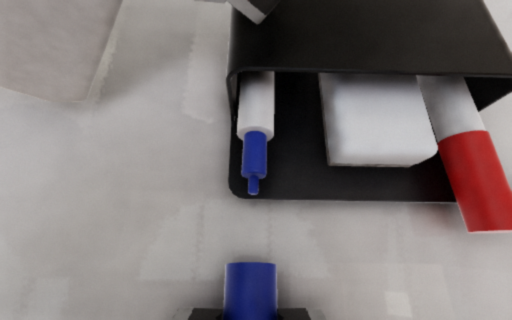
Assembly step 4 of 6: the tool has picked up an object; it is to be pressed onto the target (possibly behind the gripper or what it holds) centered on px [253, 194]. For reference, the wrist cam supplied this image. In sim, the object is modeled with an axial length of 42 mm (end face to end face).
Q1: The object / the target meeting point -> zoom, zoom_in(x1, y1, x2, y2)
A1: zoom_in(170, 140, 350, 320)
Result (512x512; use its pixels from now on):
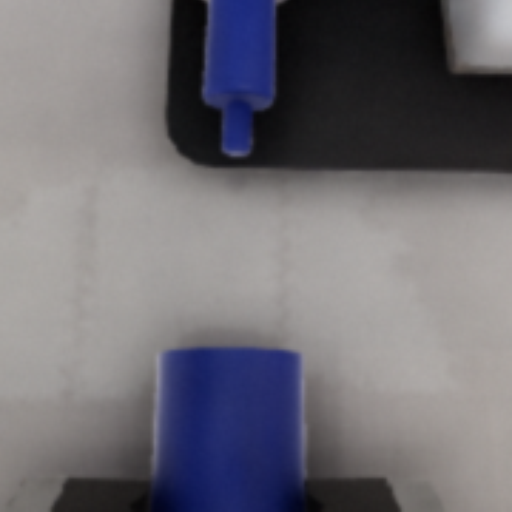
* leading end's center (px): (230, 355)
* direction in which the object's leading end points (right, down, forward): [0.01, -0.86, 0.50]

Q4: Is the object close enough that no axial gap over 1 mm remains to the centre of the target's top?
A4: no
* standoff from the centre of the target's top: 27 mm
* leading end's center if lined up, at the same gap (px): (231, 354)
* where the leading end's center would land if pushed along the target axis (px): (235, 150)
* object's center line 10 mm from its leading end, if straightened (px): (228, 443)

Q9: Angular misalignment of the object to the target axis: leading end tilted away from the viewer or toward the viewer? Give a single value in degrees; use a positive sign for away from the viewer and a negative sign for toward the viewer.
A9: +9
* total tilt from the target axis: 9 degrees
